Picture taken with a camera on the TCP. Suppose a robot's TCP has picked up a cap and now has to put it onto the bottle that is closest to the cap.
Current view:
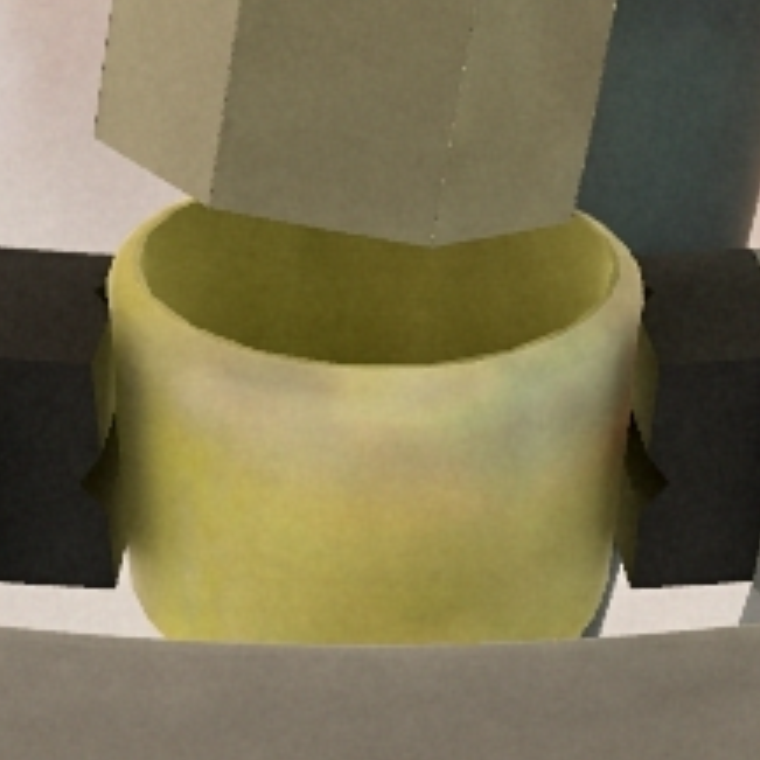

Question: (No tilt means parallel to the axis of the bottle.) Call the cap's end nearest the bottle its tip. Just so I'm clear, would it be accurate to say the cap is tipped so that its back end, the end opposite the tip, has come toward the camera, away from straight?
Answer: No
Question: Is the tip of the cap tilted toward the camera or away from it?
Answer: toward
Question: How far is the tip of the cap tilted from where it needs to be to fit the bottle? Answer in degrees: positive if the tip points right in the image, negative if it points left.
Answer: -8°
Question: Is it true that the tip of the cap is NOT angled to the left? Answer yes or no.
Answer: no
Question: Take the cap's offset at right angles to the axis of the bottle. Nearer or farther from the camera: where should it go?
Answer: nearer
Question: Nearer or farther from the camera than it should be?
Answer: farther
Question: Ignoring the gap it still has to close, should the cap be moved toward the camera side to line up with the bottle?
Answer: Yes
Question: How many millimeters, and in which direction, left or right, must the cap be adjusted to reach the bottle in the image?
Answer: 3.2 mm, left
